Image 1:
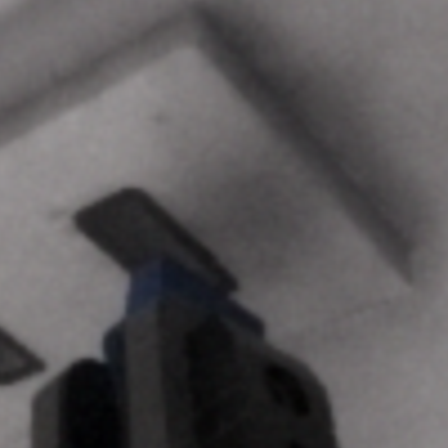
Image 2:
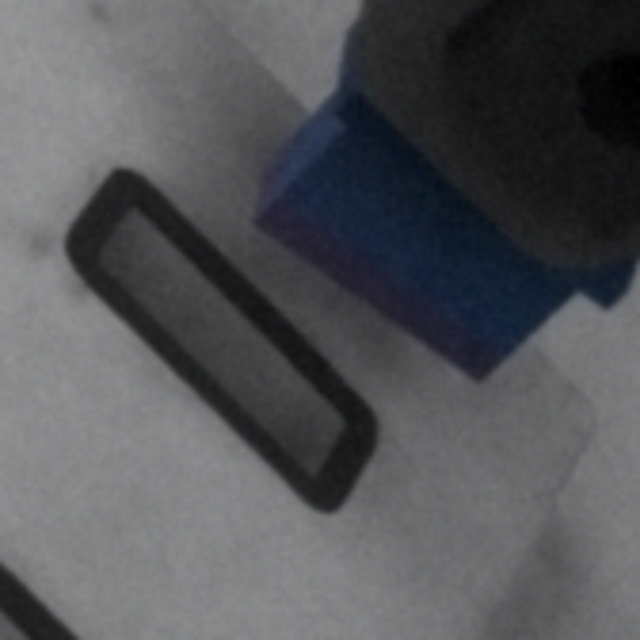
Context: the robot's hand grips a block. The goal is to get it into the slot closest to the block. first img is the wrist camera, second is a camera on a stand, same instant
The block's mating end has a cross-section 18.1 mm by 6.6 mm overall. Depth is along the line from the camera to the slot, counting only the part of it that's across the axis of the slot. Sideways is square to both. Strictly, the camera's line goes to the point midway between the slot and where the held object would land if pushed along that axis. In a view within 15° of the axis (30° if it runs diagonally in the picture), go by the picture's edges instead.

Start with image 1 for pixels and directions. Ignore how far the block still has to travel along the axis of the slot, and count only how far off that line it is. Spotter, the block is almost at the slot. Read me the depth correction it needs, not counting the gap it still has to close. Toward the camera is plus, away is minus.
-0.6 mm
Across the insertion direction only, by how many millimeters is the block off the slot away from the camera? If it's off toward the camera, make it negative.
-0.6 mm
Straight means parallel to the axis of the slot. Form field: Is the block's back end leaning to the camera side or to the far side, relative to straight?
The back end leans 7° to the camera side.
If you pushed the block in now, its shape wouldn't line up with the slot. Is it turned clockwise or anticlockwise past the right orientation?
It's turned anticlockwise past it.
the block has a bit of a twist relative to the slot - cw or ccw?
ccw
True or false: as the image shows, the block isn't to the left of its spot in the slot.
True
